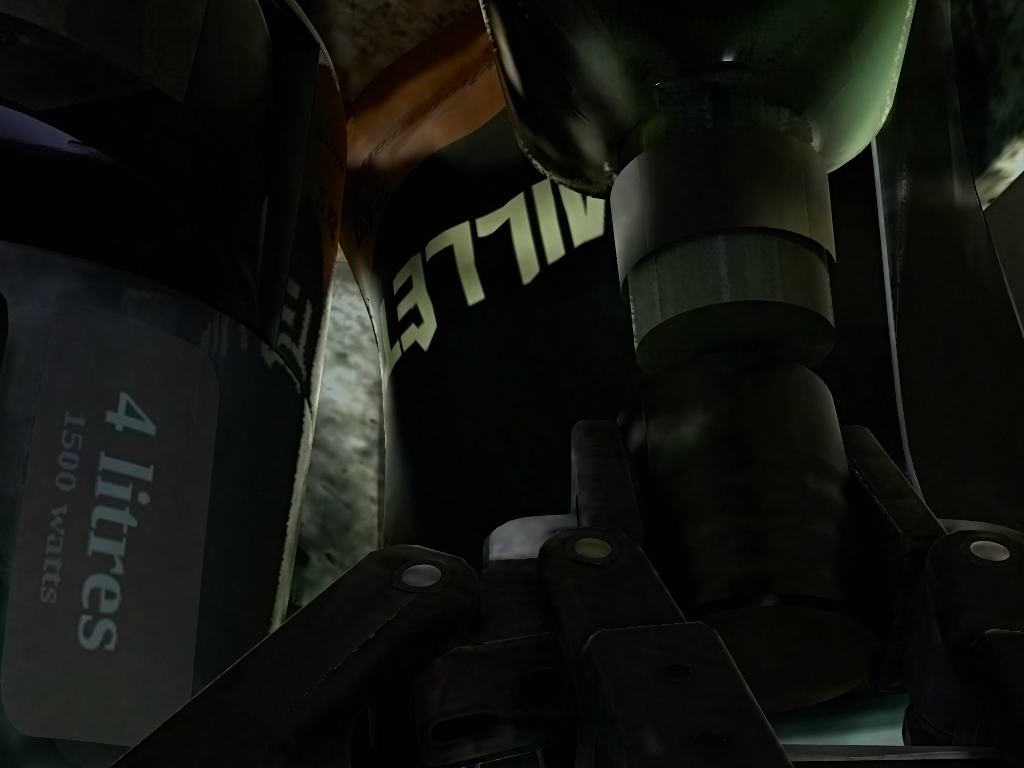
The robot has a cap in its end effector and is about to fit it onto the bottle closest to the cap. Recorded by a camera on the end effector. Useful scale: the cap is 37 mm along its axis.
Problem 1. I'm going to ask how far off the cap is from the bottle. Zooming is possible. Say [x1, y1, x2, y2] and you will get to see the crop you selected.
[360, 100, 950, 690]
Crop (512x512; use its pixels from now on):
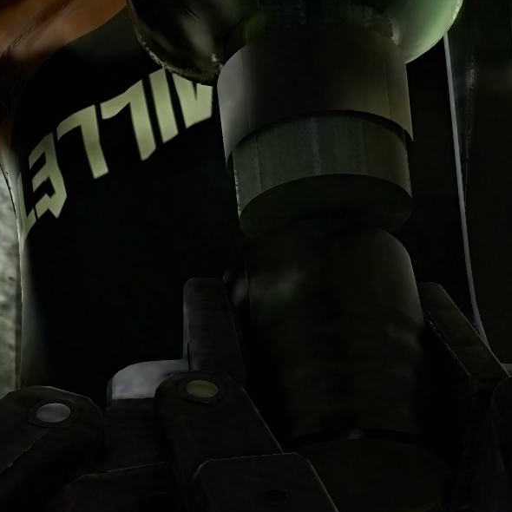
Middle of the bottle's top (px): (325, 216)
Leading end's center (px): (316, 280)
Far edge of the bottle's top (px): (328, 252)
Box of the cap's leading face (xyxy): [222, 218, 411, 334]
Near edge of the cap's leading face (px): (308, 219)
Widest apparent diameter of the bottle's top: 174 px
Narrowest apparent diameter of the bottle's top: 77 px
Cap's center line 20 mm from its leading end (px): (330, 384)
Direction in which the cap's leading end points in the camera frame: [0.01, -0.76, 0.65]
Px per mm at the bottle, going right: 6.4
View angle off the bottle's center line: 63 degrees
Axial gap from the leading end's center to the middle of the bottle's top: 7.5 mm
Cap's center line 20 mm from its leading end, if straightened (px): (327, 397)
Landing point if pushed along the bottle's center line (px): (312, 240)
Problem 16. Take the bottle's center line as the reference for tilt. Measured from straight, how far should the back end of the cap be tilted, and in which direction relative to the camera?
14°, away from the camera
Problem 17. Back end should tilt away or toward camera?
away
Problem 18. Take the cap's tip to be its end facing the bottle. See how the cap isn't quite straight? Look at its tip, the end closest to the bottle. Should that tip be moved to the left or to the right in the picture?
Right
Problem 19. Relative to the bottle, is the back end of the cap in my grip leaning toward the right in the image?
Yes
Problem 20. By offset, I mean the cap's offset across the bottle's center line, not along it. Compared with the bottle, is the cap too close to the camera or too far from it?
Too far
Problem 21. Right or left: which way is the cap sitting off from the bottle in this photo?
left
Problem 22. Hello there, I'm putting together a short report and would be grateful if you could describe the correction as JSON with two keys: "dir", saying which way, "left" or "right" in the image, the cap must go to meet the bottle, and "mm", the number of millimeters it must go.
{"dir": "right", "mm": 2.5}
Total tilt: 14 degrees
